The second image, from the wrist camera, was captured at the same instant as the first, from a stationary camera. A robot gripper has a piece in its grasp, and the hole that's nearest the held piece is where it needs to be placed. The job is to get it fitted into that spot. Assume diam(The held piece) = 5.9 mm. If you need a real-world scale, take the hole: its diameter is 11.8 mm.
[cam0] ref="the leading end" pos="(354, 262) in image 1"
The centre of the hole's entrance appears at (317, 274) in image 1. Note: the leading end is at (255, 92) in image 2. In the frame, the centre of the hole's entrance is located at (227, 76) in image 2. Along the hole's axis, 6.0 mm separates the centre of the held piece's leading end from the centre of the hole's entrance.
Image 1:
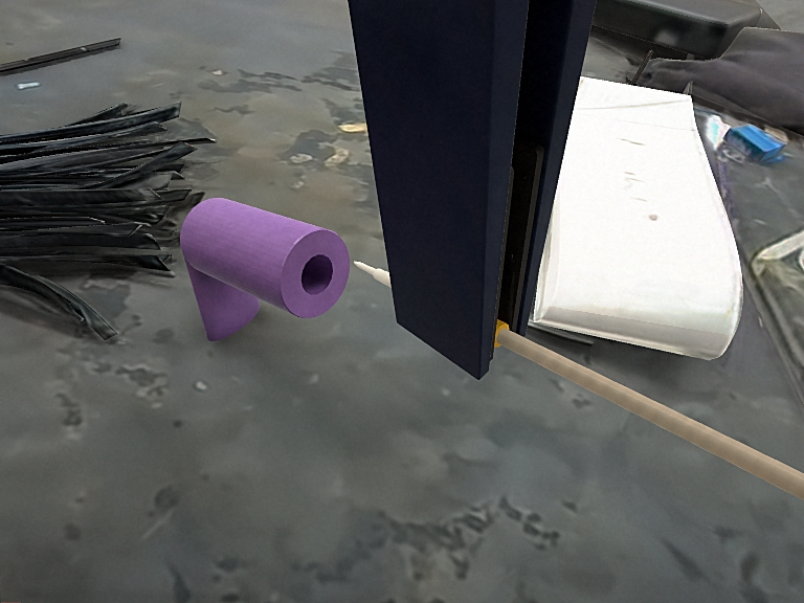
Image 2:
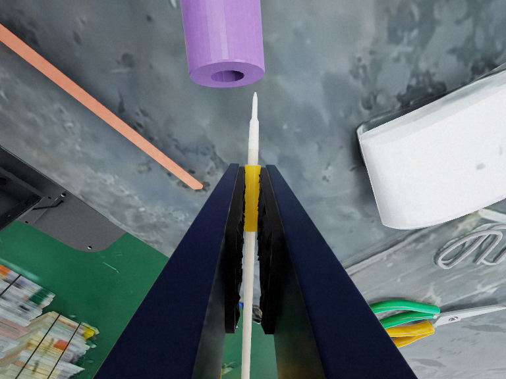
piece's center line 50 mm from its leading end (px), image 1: (494, 332)
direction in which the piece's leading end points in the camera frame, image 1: [-0.70, -0.37, 0.62]
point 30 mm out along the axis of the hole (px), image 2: (235, 161)
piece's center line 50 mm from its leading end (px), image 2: (250, 224)
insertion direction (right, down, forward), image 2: [-0.08, -0.98, -0.17]
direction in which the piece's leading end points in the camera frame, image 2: [0.04, -0.98, -0.19]
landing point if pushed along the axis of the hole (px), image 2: (254, 74)
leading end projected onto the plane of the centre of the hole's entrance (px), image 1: (339, 257)
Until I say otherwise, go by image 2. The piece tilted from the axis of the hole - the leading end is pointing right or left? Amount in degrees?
right, 7°
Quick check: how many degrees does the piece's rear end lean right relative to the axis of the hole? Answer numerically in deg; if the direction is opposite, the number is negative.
-7
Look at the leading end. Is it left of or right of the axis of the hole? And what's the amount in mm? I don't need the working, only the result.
right, 9.4 mm
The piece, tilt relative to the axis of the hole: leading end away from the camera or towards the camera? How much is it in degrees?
towards, 1°
